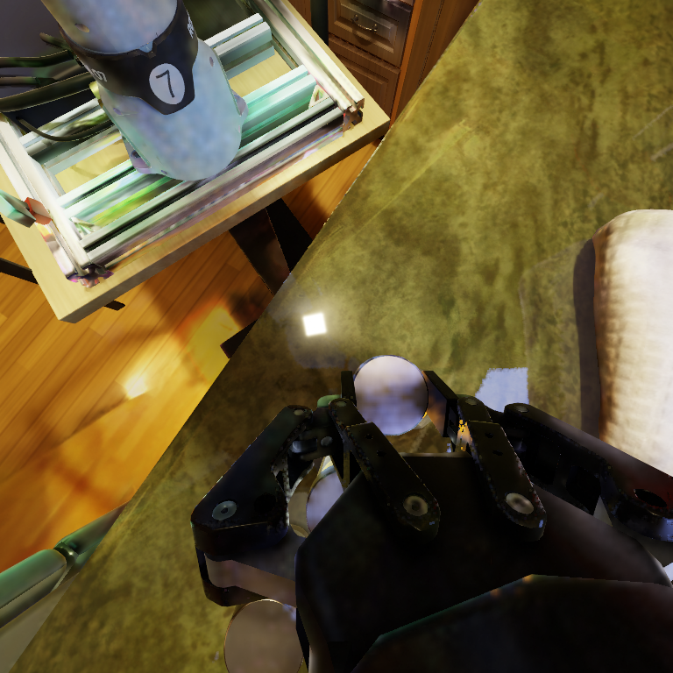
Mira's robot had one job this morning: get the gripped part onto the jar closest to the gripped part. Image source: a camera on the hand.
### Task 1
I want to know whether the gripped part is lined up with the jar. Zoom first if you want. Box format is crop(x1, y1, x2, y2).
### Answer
crop(290, 290, 480, 480)
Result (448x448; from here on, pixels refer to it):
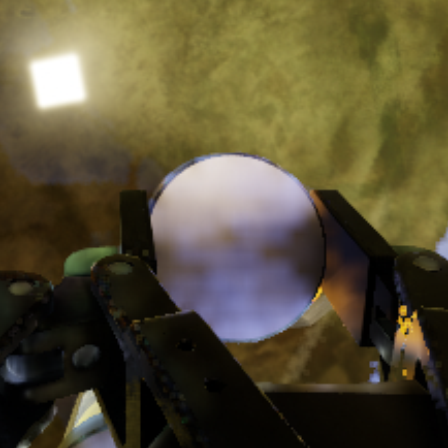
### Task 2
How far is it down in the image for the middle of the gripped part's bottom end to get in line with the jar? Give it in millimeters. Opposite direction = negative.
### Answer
3.0
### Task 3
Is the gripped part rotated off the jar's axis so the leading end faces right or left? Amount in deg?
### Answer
Right, 3°
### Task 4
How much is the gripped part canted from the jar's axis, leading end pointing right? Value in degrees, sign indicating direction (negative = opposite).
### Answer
3
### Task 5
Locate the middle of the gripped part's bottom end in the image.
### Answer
(226, 241)
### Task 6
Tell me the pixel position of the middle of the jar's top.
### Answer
(279, 252)
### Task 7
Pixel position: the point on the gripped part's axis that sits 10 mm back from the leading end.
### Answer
(231, 242)
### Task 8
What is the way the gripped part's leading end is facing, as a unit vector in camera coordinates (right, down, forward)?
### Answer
[0.05, 0.18, 0.98]
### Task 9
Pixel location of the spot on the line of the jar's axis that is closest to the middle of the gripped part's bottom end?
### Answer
(283, 253)
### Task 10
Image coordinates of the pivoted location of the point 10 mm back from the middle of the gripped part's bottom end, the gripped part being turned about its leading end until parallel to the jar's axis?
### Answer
(233, 242)
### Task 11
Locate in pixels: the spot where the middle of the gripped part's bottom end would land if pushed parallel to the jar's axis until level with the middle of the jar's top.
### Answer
(223, 241)
